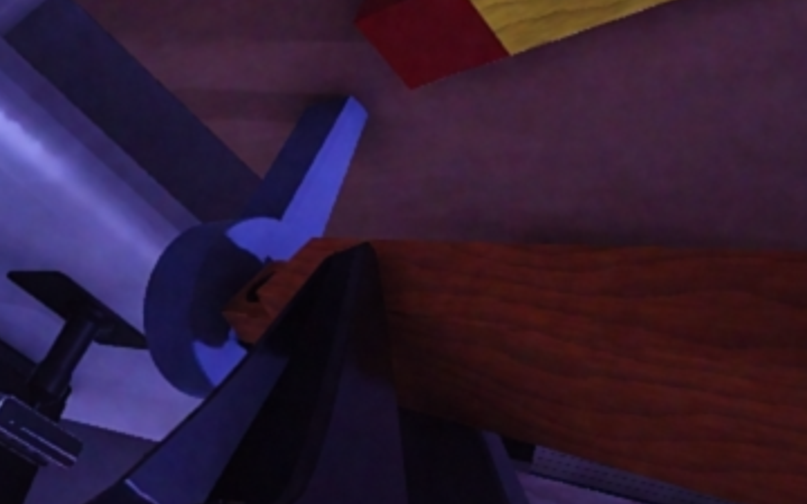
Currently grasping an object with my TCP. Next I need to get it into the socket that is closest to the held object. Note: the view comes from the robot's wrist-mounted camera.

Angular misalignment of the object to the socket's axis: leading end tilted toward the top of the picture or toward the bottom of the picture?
up
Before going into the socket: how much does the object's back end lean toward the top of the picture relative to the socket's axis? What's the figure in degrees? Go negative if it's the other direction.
-4
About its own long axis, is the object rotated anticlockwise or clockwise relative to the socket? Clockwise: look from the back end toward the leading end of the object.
clockwise
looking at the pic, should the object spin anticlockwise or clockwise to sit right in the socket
anticlockwise
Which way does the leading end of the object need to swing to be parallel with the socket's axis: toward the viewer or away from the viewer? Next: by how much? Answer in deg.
toward, 7°
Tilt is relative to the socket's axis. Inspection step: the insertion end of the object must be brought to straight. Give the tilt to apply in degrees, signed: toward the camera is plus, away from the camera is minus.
7°
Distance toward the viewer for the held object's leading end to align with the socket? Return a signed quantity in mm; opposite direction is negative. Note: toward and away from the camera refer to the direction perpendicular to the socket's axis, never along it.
-5.9
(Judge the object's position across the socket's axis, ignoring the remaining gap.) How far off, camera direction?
5.9 mm too close to the camera.
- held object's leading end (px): [253, 298]
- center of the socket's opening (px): [265, 308]
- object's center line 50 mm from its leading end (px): [378, 318]
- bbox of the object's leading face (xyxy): [218, 261, 286, 337]
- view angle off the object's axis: 32°
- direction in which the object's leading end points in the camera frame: [-0.59, 0.15, 0.79]
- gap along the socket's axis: 1.9 mm
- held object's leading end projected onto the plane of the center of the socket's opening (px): [248, 298]
